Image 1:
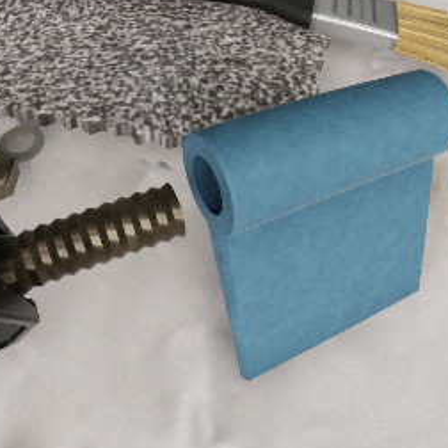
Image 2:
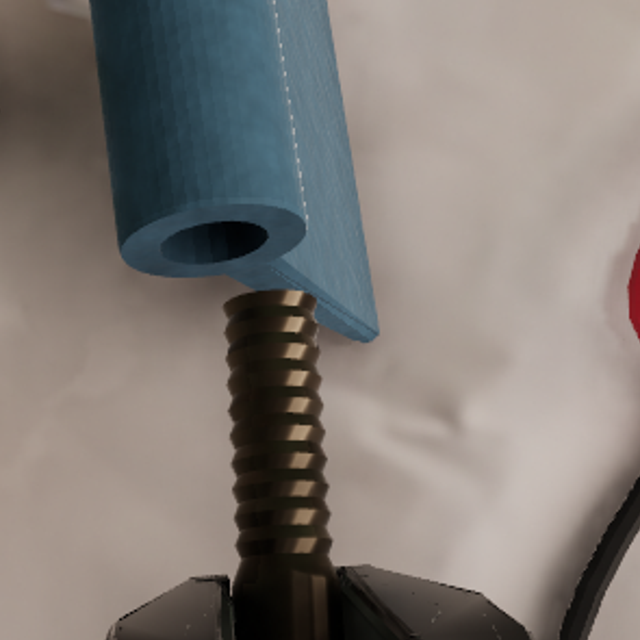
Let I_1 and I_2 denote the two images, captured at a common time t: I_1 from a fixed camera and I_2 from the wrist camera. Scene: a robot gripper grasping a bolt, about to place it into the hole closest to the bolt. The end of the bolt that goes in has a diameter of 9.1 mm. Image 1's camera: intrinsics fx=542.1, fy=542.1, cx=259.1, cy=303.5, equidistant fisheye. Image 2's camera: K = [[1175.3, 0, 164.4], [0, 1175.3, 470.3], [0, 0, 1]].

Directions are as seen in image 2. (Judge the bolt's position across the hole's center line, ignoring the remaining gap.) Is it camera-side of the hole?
Yes.
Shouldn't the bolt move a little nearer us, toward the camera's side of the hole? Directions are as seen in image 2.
No
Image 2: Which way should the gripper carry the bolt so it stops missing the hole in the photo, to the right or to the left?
It should carry it to the left.
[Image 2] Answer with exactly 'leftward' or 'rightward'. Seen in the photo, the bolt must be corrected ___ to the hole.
leftward
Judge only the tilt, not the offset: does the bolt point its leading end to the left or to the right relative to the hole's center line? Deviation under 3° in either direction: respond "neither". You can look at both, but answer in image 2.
Right
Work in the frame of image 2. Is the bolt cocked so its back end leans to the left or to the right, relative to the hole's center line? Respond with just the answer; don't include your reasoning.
Left
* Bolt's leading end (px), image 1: (174,210)
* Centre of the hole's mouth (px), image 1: (206,185)
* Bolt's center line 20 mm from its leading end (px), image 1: (41,255)
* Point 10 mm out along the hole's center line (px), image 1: (147,208)
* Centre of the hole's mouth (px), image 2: (213,243)
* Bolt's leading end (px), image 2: (269,305)
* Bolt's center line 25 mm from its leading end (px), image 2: (286,589)
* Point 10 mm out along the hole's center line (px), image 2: (227,347)
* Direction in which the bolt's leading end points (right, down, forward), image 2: [-0.04, -0.98, 0.18]
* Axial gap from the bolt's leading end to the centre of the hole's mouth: 7.4 mm
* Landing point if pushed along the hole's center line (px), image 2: (258,226)
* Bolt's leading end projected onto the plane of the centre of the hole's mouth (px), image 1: (220,192)
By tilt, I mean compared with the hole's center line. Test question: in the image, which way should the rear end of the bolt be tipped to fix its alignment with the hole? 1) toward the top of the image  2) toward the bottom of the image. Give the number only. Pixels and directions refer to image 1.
2
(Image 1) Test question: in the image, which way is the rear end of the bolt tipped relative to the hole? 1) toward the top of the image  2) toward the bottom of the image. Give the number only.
1
